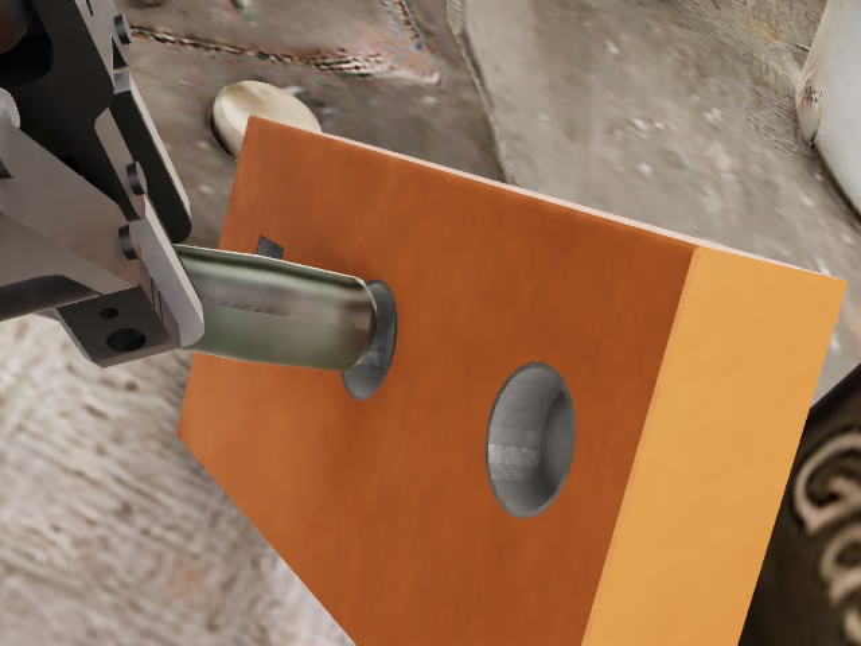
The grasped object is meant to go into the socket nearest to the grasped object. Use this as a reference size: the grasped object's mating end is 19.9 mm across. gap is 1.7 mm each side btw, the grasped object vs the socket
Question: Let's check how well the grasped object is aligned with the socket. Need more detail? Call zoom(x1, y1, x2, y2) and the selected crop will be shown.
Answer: zoom(170, 200, 430, 460)
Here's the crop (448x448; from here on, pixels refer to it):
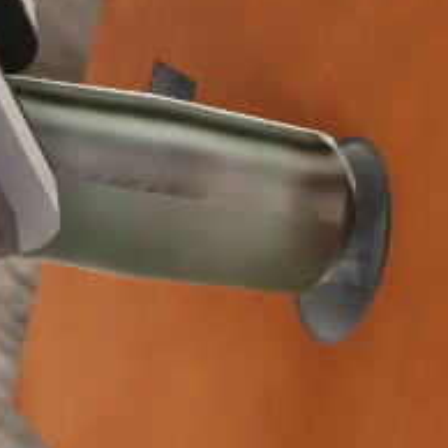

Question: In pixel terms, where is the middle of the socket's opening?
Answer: (339,240)

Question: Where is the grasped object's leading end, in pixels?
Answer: (330,217)

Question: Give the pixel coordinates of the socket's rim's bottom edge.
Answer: (323,336)

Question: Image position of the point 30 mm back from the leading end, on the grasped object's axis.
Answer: (91,179)

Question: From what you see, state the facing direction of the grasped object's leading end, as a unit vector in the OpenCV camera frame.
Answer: [0.87, 0.15, 0.47]

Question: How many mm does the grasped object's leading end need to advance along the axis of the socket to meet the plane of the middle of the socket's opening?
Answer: 2.7 mm

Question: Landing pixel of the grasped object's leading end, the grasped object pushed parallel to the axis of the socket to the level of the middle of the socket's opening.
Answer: (349,221)

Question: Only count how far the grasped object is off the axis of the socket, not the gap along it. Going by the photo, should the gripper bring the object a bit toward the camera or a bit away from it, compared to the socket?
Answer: A bit away from the camera, 1.9 mm.

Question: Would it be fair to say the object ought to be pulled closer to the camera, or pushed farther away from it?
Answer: pushed

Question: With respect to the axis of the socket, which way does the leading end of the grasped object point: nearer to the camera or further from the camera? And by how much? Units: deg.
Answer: nearer, 1.3 deg
